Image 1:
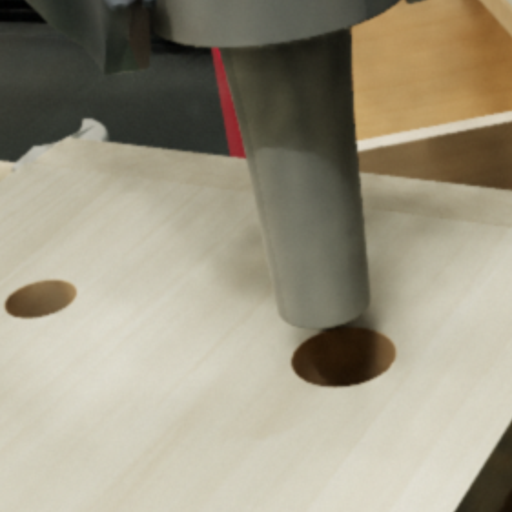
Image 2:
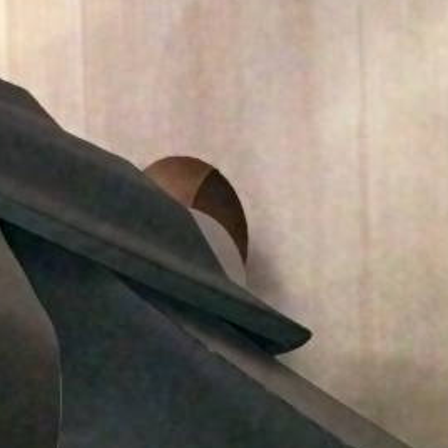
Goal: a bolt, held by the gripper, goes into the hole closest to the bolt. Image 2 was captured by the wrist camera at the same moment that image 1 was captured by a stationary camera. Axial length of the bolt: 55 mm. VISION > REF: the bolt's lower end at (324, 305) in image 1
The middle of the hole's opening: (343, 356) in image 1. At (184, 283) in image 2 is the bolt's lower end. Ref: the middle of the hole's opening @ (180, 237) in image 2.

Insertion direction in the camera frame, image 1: [0.11, 0.74, 0.66]
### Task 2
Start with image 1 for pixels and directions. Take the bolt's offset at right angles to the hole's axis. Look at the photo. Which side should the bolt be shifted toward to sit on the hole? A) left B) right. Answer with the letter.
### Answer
B
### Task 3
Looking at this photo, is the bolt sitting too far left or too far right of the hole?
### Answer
It's sitting too far left.
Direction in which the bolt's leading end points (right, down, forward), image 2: [0.61, -0.03, 0.79]
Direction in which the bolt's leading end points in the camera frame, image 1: [0.13, 0.75, 0.64]
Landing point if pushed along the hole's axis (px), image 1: (328, 337)
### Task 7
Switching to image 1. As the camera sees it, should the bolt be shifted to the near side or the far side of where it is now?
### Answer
the near side
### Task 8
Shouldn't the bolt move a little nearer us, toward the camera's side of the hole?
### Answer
Yes
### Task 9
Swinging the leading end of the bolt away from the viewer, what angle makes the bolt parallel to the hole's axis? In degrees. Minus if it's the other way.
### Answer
+1
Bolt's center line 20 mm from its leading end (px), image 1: (306, 182)
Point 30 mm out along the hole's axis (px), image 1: (320, 171)
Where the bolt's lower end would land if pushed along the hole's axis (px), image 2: (220, 279)
